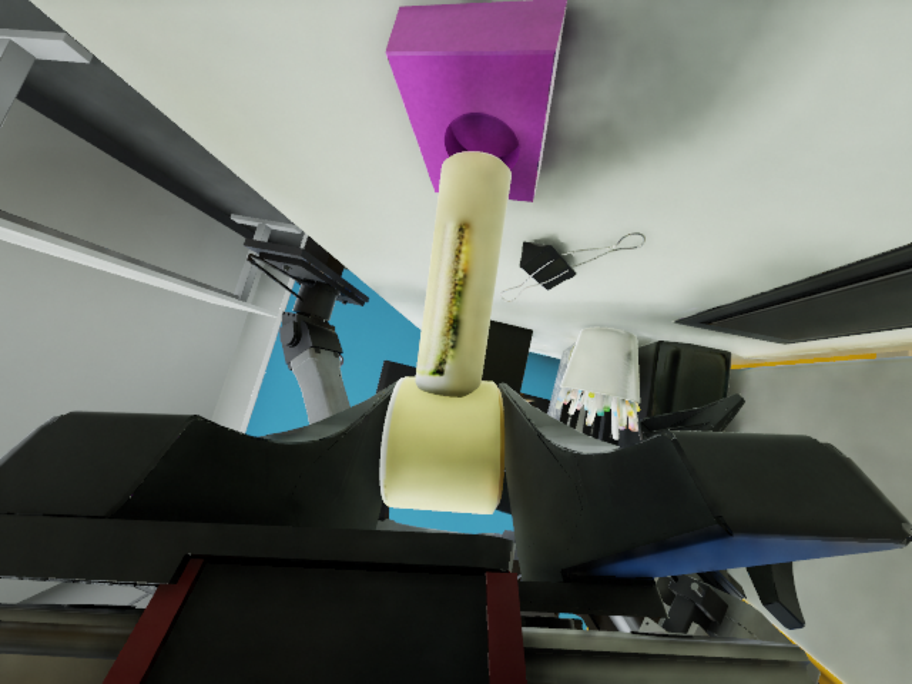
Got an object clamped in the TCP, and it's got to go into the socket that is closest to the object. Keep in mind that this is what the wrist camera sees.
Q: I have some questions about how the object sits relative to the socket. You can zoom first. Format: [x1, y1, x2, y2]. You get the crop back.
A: [180, 50, 590, 460]
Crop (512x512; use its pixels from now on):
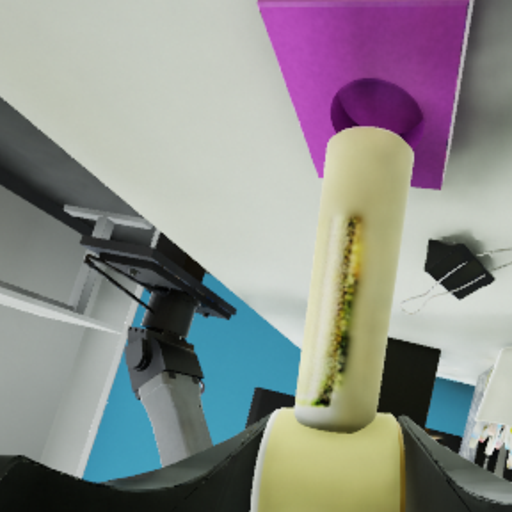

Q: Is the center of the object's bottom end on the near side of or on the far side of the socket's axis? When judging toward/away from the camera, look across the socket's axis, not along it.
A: Near side

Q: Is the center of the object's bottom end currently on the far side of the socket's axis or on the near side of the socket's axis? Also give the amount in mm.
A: 2.7 mm to the near side

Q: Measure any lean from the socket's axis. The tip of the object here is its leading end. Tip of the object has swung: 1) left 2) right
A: 1

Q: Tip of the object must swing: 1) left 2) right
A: 2

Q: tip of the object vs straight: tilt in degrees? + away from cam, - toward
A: -13°
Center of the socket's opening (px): (376, 124)
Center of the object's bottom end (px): (369, 147)
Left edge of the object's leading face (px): (328, 142)
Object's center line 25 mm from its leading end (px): (362, 219)
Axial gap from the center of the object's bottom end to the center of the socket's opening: 11.9 mm
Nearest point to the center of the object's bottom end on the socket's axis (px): (369, 152)
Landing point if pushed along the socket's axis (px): (376, 117)
